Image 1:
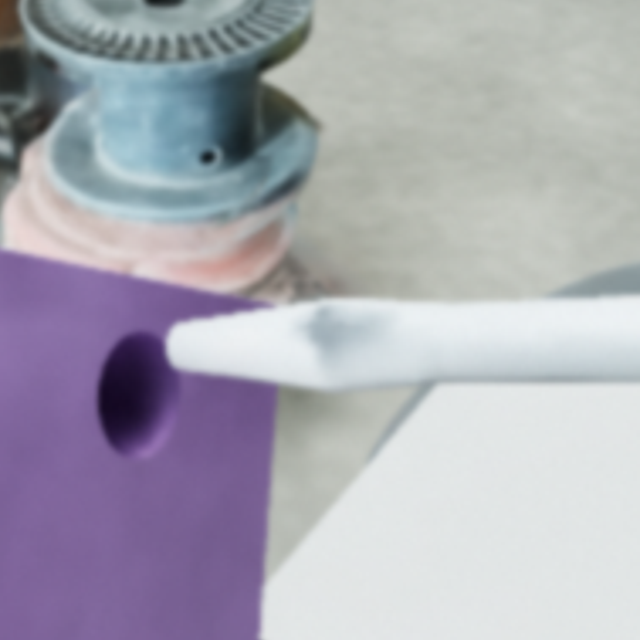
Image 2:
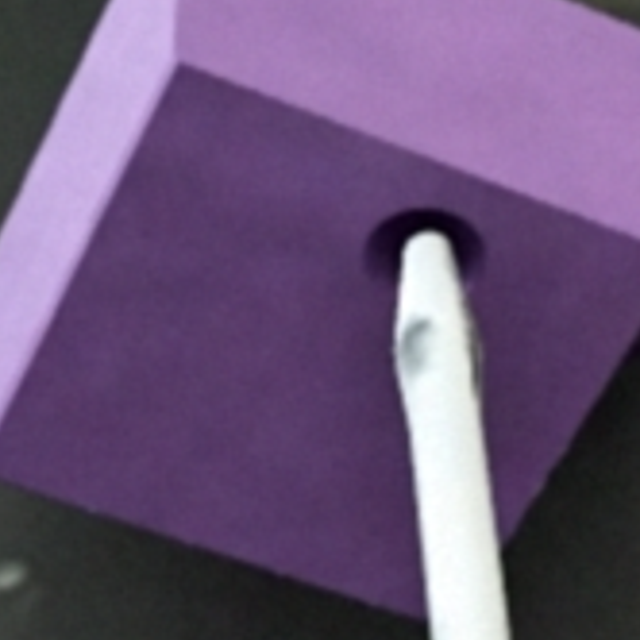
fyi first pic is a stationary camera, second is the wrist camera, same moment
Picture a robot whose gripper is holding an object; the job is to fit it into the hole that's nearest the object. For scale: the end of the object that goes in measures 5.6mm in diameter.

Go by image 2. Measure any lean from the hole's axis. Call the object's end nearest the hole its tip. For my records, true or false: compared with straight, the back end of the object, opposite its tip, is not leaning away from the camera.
True

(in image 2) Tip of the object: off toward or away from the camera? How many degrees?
Away, 2°

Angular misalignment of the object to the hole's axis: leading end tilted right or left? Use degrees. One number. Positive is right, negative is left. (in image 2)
-3

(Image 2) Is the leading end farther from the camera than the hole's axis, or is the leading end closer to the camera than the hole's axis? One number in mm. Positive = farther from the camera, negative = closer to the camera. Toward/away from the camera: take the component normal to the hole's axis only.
-3.5

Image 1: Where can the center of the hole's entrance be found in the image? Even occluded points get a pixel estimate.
(140, 395)

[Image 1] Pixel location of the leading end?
(180, 346)

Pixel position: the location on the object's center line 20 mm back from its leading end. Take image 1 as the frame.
(474, 337)

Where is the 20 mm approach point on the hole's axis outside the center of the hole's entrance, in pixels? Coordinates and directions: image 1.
(408, 412)

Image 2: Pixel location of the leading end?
(428, 252)

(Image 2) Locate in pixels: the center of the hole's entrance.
(424, 257)

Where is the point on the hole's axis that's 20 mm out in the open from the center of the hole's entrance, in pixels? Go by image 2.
(430, 440)

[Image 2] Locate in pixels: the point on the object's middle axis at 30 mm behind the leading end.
(460, 528)

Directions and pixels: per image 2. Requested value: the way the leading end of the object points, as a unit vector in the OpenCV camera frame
[-0.12, -0.67, 0.73]

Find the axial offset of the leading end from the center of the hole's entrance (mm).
4.1 mm

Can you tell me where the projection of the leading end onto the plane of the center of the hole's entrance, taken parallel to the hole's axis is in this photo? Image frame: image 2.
(427, 216)

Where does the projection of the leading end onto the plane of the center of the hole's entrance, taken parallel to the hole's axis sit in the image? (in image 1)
(131, 345)

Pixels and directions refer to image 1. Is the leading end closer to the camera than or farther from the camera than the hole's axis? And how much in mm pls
closer, 1.2 mm

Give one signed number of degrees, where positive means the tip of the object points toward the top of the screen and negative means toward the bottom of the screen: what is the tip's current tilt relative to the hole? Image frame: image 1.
-3

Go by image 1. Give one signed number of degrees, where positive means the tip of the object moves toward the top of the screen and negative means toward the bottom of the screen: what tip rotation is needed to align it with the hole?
3
